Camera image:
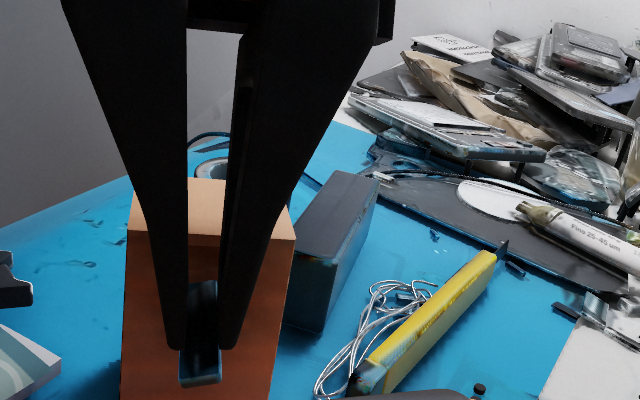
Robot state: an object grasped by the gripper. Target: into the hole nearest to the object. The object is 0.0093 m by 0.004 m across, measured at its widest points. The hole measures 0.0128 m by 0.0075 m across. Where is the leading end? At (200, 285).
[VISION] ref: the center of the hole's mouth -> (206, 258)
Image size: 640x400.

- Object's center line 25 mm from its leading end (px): (200, 367)
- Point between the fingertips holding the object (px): (201, 342)
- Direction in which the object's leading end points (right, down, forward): [-0.14, -0.62, 0.77]
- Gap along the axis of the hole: 10 mm
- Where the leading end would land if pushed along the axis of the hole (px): (200, 264)
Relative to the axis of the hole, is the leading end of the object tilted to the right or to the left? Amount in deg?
Right, 1.4°
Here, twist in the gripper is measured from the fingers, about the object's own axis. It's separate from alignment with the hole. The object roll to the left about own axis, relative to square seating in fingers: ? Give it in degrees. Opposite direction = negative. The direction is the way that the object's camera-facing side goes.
13.3
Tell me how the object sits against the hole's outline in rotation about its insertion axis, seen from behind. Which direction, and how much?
Counterclockwise, 15.2 degrees
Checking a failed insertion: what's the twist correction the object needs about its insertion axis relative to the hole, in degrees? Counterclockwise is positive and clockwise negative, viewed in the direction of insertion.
-15.2°
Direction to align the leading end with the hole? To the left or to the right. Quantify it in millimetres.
Right, 2 mm
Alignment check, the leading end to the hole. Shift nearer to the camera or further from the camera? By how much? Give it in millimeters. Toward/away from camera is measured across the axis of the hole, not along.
Nearer, 2 mm
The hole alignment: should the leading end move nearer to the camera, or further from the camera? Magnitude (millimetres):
Nearer, 2 mm
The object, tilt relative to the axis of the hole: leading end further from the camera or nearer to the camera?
Nearer
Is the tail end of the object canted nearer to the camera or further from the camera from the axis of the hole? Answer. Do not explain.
Further
